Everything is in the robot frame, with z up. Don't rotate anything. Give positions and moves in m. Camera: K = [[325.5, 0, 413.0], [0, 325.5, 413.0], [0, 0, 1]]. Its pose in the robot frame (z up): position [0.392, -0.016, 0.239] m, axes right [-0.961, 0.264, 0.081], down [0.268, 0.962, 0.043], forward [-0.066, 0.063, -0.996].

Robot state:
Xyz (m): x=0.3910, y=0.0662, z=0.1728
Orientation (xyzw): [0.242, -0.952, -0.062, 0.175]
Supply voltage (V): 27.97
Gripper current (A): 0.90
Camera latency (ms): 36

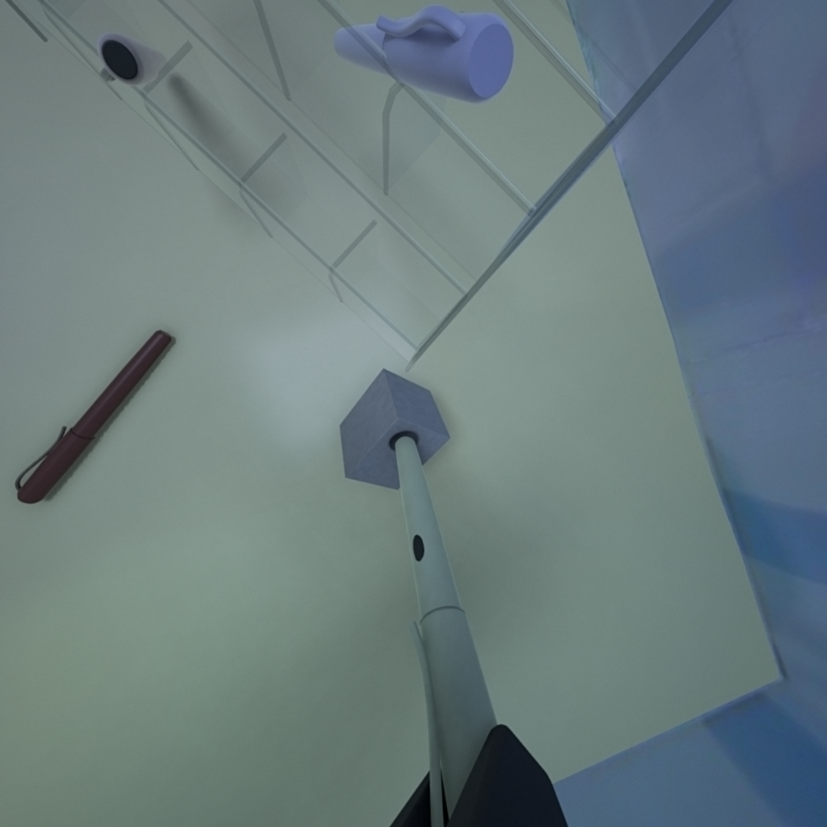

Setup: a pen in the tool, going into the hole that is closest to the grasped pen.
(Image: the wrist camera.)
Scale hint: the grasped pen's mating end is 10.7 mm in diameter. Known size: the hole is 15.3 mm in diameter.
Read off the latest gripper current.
0.90 A

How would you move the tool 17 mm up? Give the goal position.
x=0.3910, y=0.0662, z=0.1898

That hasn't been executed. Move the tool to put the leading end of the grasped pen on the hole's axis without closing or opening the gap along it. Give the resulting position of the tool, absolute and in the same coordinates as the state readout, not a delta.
x=0.3912, y=0.0677, z=0.1714
